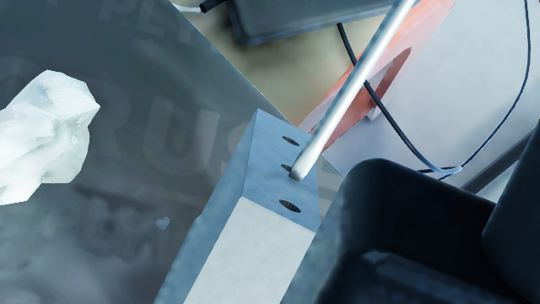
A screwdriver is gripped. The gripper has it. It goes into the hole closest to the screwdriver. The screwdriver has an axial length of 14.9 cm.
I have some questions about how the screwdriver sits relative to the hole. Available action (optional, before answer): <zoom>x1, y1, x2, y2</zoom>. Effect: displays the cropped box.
<zoom>230, 80, 390, 240</zoom>
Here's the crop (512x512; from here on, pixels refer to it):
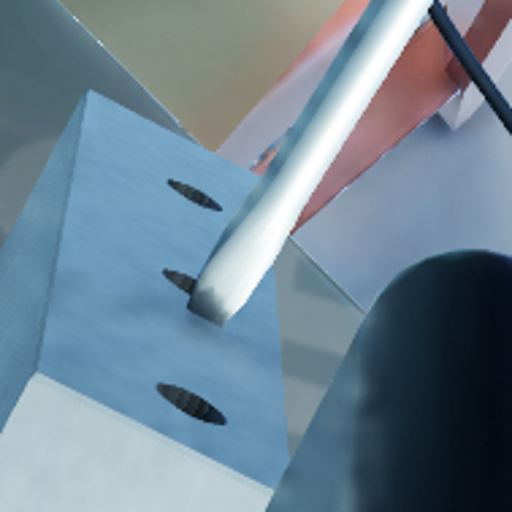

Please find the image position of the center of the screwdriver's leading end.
(204, 316)

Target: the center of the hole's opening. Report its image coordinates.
(193, 287)

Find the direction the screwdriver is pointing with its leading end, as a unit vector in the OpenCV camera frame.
[-0.47, 0.78, 0.41]

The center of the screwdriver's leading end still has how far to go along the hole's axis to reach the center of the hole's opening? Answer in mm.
0.7 mm

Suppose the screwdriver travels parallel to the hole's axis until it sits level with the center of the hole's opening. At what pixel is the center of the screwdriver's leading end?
(199, 324)

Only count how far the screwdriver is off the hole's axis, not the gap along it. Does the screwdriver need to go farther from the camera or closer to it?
Farther from the camera, by 9.3 mm.

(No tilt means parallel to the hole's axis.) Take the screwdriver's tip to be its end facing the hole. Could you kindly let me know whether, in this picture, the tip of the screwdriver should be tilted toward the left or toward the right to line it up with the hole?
The tip should be tilted toward the right.

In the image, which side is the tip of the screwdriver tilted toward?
Left

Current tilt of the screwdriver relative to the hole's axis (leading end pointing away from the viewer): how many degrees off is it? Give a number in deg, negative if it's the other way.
9.3
